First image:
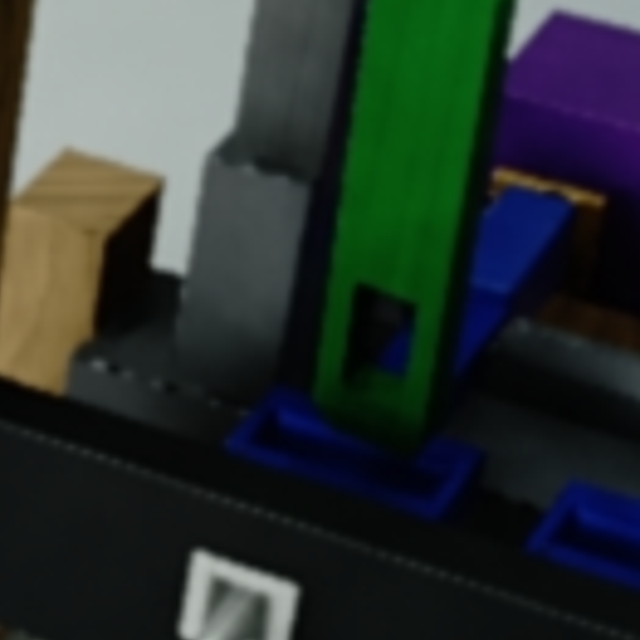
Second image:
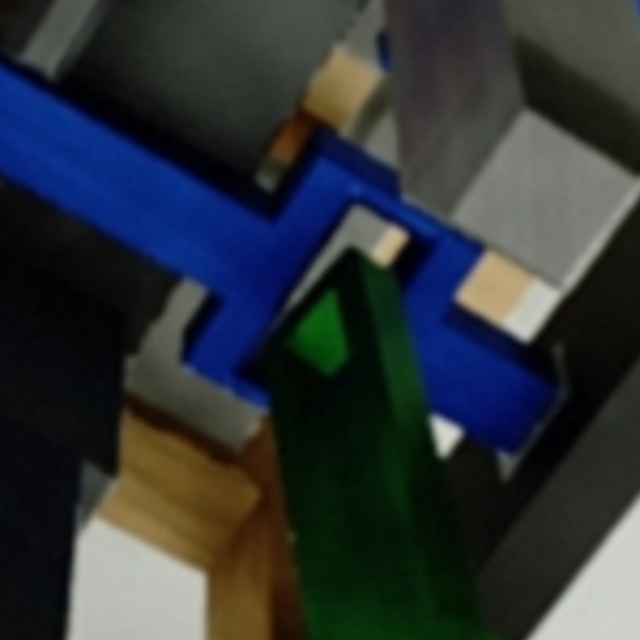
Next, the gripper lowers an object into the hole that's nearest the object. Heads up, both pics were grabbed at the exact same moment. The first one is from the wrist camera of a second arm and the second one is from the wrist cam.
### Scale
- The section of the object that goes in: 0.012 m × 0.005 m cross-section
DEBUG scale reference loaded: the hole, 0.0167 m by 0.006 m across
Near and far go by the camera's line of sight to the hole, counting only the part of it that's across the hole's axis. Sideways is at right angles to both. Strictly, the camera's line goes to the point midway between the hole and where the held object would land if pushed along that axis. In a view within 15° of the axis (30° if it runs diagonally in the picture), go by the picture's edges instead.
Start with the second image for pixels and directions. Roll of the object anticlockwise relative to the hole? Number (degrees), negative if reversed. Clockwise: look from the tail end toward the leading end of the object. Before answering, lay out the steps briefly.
Across its leading end, its midline runs from (283, 333) to (362, 244)
Matched to the hole, that would run from (290, 337) to (356, 240)
So it's rolled about 7° clockwise
So: -7

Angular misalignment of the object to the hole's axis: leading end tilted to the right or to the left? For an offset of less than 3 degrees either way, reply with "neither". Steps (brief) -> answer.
Leading end at (323, 289)
30 mm back along its center line: (365, 490)
If it were straight, that would be at (332, 471)
The difference has a component of 32.2 px to the right
At about 13.7 px/mm, that's 32.2 / 13.7 = 2.4 mm
Its tail end leans asin(2.4 / 30) = 5° that way, so its leading end points to the left
So: Left

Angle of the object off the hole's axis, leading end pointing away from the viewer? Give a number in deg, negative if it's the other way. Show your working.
If it were straight, the object would be seen about 26° from end-on
It's seen about 30° from end-on
Its tail end leans 30 - 26 = 4° away from the viewer, so its leading end points toward the viewer
So: -4

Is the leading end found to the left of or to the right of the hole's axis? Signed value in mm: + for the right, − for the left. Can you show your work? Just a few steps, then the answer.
Leading end at (323, 289), hole at (333, 309)
Gap along the axis ≈ 0.9 mm
Pushed straight in, it lands at (322, 284)
Its miss has a component of 9.1 px to the left
Scale that way ≈ 12.34 px/mm
Offset = 9.1 / 12.34 = 0.7 mm
So: -0.7

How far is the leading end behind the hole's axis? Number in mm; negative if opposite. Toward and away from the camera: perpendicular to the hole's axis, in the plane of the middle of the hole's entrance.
-2.3
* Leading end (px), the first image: (373, 441)
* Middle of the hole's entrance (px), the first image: (351, 453)
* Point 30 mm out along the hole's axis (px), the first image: (401, 194)
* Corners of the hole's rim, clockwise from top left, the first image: (278, 409), (451, 465), (427, 498), (252, 441)
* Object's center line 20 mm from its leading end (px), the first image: (399, 280)
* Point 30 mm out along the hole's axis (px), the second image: (343, 491)
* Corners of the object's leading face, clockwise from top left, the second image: (347, 233), (377, 254), (298, 343), (268, 322)
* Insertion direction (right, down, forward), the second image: [-0.11, -0.61, 0.78]
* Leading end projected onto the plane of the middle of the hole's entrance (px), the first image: (372, 449)
